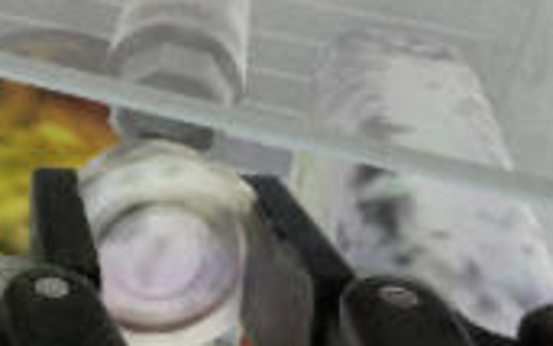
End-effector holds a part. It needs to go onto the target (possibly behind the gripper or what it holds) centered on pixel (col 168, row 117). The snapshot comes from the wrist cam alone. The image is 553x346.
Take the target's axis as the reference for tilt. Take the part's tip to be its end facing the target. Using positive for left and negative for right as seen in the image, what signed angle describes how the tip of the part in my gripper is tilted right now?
15.8°
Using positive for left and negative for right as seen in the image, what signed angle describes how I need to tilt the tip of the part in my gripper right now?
-15.8°
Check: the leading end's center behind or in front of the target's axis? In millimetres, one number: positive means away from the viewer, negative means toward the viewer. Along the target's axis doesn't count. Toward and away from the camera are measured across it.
-0.8
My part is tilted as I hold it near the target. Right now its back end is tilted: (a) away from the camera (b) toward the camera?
b
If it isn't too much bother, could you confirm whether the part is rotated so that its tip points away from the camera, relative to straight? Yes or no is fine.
Yes
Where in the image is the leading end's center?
(144, 216)
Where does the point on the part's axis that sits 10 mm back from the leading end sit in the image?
(155, 250)
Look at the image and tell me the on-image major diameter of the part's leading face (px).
175 px
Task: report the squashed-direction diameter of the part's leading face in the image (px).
150 px
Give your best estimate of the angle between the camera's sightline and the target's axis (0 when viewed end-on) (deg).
29.4°
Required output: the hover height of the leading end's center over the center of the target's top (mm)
35.6 mm
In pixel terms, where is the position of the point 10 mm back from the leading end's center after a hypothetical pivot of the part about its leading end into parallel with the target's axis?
(136, 252)
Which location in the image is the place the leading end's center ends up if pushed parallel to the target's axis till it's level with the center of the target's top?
(165, 112)
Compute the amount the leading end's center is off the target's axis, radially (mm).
1.1 mm
